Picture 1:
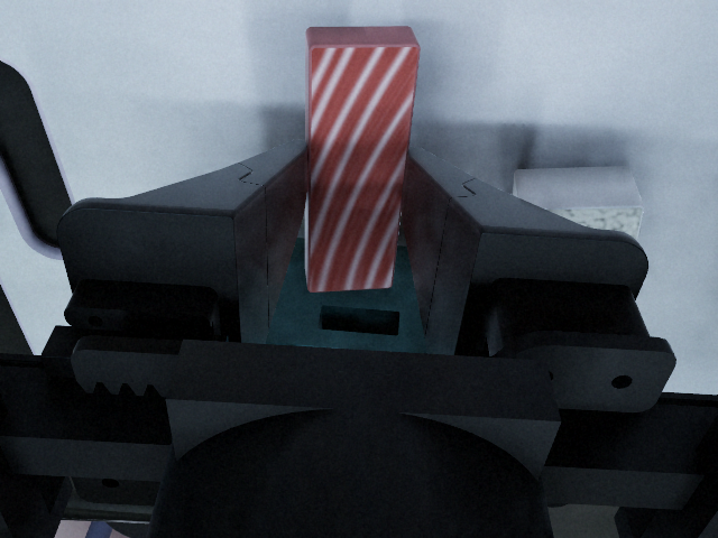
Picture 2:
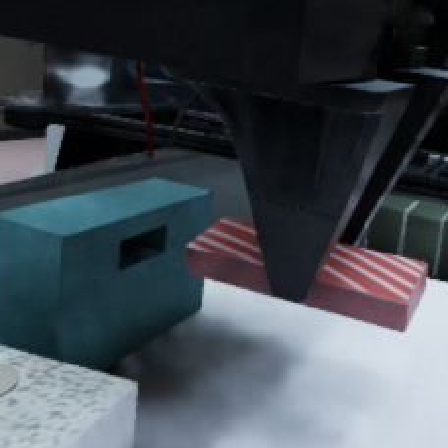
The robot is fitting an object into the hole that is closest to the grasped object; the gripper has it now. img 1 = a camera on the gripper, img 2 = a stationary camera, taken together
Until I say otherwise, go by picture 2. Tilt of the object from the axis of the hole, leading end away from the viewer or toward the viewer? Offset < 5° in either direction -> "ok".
ok
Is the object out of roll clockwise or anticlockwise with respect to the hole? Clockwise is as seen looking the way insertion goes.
anticlockwise
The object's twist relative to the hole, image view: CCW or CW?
CCW
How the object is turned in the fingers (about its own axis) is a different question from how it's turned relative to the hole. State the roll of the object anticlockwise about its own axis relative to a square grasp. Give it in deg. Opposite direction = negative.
9
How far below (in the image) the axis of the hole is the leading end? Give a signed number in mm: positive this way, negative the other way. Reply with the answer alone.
-6.6
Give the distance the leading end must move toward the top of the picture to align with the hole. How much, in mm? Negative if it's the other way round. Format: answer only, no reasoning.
-6.6
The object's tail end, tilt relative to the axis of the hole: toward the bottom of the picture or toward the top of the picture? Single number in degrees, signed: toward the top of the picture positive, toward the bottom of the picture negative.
0
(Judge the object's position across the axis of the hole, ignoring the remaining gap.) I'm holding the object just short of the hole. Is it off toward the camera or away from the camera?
It's off away from the camera.
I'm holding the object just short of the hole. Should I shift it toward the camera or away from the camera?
I should shift it toward the camera.
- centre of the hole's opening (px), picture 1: (359, 320)
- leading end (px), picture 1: (348, 279)
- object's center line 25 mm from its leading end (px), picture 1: (352, 212)
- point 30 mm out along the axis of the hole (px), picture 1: (362, 248)
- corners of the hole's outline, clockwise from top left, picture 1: (321, 305), (399, 311), (398, 335), (317, 328)
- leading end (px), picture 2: (205, 243)
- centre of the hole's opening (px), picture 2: (144, 246)
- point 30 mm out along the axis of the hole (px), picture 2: (217, 266)
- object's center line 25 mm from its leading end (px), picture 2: (269, 259)
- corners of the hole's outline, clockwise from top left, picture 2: (120, 240), (167, 224), (165, 252), (118, 271)
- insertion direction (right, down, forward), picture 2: [-0.93, -0.18, 0.34]
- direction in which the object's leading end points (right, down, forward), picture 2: [-0.92, -0.17, 0.36]
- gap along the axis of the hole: 22.5 mm
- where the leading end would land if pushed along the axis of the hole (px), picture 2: (151, 228)
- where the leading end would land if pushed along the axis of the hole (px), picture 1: (346, 332)
